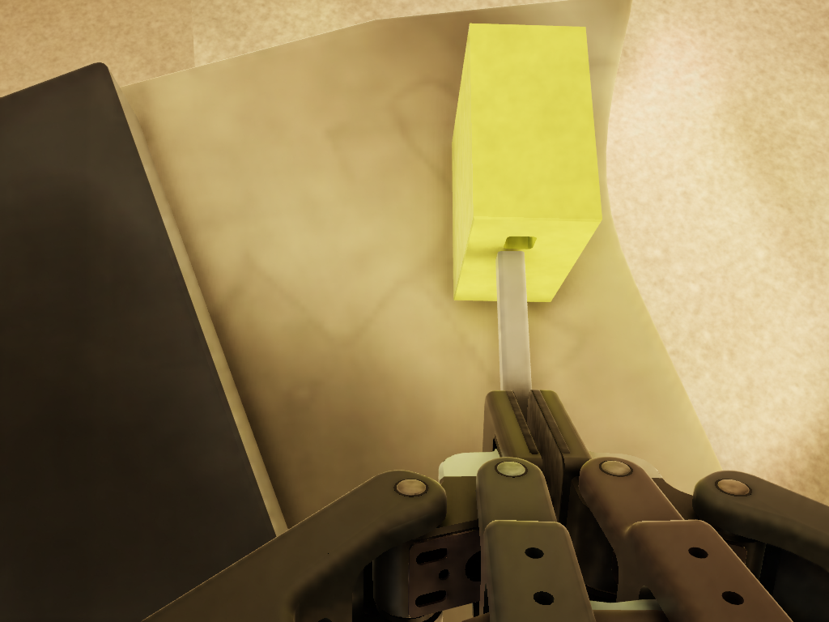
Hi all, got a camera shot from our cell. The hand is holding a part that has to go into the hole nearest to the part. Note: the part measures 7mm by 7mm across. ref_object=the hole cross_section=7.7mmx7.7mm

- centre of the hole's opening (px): (519, 242)
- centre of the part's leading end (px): (509, 256)
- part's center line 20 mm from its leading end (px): (513, 328)
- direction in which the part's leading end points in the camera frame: [0.01, -0.94, 0.35]
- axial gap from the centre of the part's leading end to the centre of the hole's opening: 1.5 mm
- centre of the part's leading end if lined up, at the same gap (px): (520, 248)
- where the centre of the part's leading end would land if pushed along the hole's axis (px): (509, 251)
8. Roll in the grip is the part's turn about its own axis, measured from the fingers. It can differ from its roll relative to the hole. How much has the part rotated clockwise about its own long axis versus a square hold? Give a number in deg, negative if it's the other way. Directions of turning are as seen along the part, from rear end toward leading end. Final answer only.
-1.3
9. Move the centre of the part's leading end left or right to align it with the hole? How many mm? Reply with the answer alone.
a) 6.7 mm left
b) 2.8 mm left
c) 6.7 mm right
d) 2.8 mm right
d
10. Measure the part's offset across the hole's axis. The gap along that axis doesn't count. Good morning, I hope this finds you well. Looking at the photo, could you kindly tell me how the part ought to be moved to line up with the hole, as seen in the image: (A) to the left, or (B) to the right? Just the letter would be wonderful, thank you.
B
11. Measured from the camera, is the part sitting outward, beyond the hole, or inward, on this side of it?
Outward
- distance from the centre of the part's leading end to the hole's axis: 6.0 mm
